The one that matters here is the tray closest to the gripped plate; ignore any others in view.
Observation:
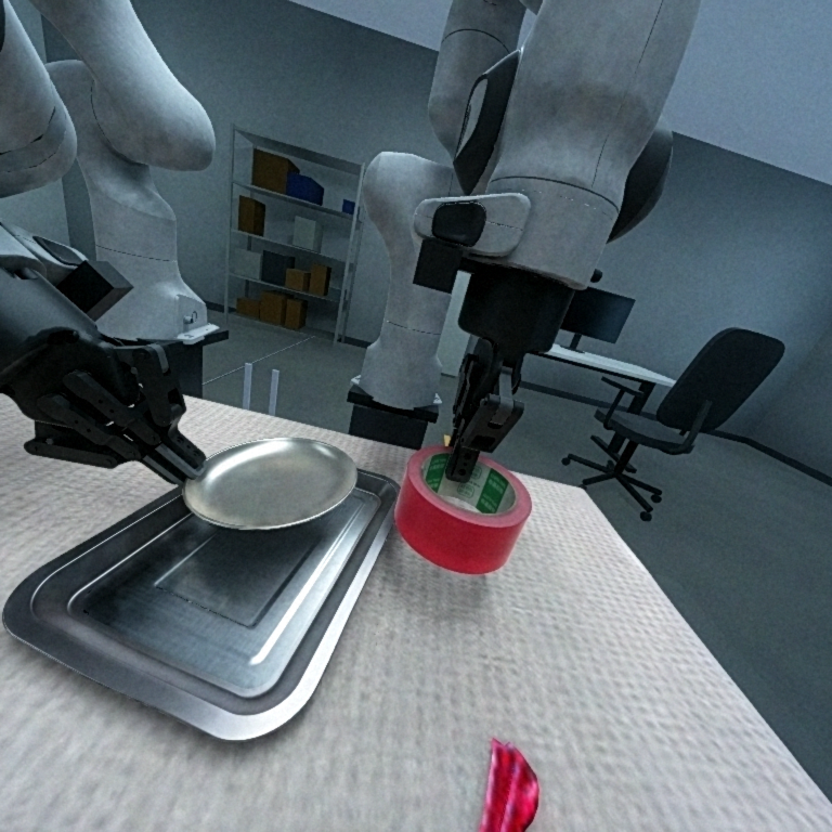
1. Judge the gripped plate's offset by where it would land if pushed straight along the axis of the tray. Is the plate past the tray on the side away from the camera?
Yes

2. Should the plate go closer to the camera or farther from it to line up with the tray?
Closer

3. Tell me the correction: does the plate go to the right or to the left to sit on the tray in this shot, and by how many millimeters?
To the left, 3 millimeters

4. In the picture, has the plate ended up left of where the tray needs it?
No

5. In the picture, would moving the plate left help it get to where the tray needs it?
Yes

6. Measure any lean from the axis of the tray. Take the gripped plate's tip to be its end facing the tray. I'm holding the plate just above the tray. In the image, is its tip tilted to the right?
Yes

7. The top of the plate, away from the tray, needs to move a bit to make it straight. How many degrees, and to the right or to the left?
7° to the right

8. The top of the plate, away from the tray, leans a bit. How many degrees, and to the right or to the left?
7° to the left
